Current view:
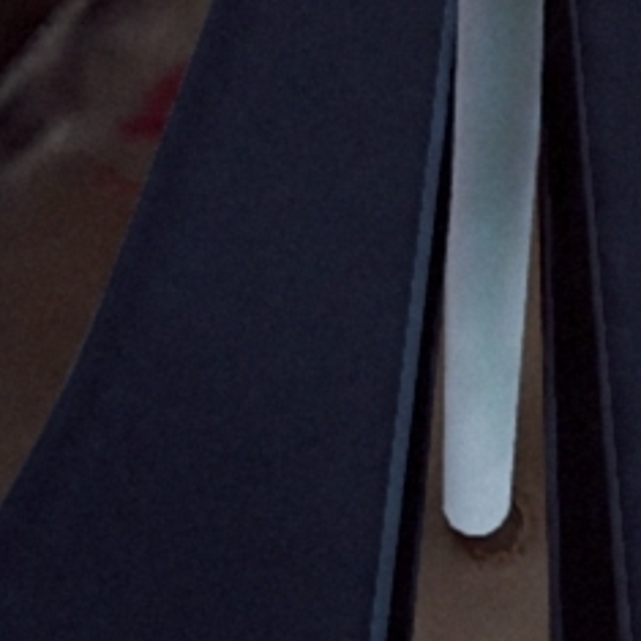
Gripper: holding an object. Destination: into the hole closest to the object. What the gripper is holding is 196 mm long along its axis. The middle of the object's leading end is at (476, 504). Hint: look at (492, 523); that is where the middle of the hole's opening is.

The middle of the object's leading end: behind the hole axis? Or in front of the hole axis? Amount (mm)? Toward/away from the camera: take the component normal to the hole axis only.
in front, 0.4 mm

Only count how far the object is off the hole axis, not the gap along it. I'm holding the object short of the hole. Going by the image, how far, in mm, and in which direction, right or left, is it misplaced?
1.5 mm, left

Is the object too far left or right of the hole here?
left

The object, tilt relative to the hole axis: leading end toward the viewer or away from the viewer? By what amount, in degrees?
toward, 1.8°

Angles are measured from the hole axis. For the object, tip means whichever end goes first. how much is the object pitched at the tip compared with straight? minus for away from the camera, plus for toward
+1.8°

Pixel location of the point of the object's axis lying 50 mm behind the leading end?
(489, 207)

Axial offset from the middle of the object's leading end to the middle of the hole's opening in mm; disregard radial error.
4.9 mm

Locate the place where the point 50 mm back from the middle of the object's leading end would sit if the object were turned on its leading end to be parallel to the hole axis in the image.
(540, 249)

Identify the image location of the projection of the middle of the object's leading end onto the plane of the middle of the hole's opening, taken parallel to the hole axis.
(471, 523)

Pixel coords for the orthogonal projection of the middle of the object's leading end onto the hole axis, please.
(497, 504)
